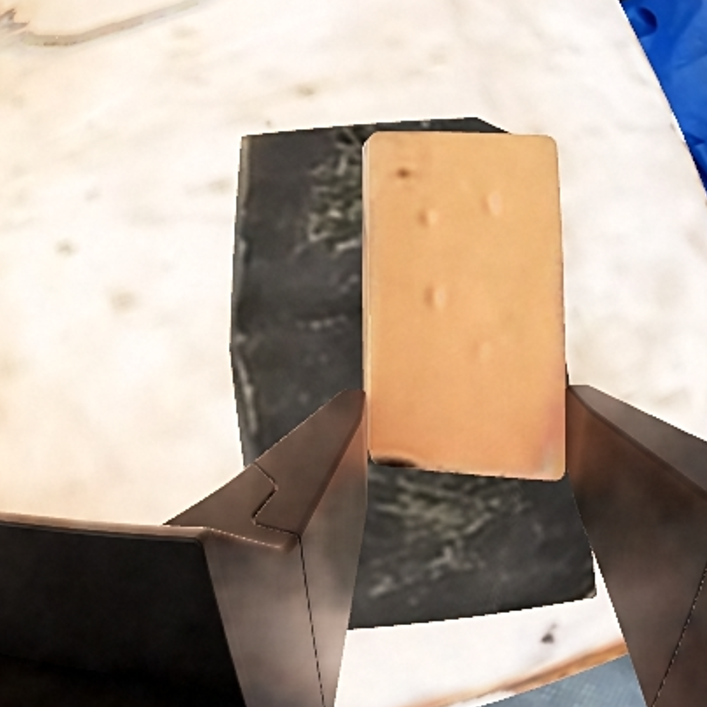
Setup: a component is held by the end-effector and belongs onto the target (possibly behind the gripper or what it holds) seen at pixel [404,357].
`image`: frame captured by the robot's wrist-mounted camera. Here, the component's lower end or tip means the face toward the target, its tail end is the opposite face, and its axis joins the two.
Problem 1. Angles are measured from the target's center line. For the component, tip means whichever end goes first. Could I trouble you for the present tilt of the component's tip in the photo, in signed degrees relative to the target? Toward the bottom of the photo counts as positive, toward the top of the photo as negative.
-9°
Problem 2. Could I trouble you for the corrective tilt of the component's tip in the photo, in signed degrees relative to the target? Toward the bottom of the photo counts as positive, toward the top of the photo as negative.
+9°
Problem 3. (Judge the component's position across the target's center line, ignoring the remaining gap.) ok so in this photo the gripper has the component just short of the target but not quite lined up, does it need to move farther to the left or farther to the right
farther to the left
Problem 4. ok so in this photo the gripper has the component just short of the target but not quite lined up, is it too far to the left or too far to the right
too far to the right
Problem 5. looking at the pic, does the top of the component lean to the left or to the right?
left
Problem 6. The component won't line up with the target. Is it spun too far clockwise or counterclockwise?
It's spun 5° too far clockwise.
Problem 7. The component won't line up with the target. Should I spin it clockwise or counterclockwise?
Spin it 5° counterclockwise.
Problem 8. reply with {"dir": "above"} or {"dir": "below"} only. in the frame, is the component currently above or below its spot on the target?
{"dir": "above"}
